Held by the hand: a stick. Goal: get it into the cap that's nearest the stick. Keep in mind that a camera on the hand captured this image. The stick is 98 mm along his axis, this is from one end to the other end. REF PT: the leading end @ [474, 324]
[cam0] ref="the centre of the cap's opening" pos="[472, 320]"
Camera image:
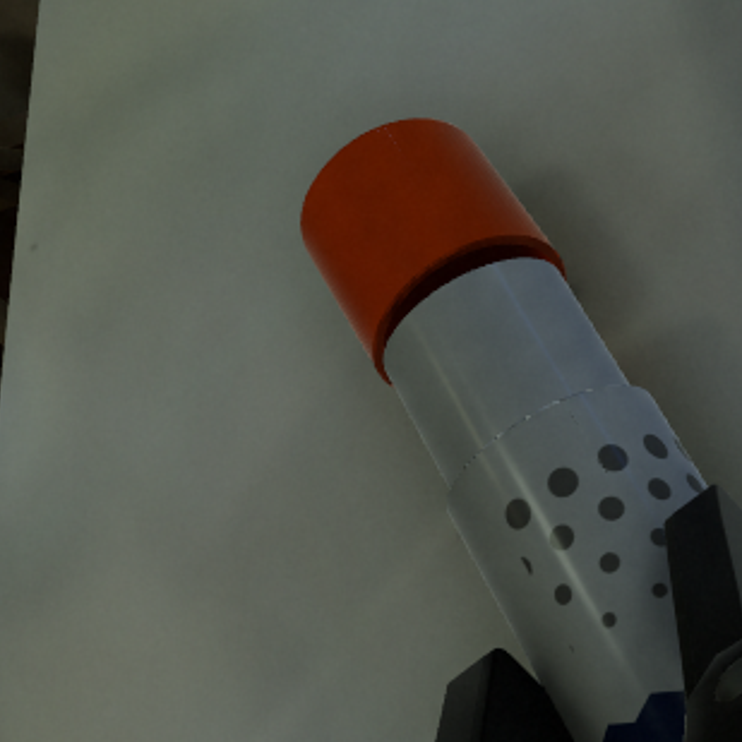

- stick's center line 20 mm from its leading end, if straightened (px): [555, 446]
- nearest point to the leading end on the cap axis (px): [500, 362]
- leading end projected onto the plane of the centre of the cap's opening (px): [445, 281]
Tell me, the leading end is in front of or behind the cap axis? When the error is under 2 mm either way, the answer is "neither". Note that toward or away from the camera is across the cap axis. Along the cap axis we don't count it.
in front
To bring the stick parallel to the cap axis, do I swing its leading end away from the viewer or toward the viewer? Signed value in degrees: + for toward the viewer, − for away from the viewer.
-9
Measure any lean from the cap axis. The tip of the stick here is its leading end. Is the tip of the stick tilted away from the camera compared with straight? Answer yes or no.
no
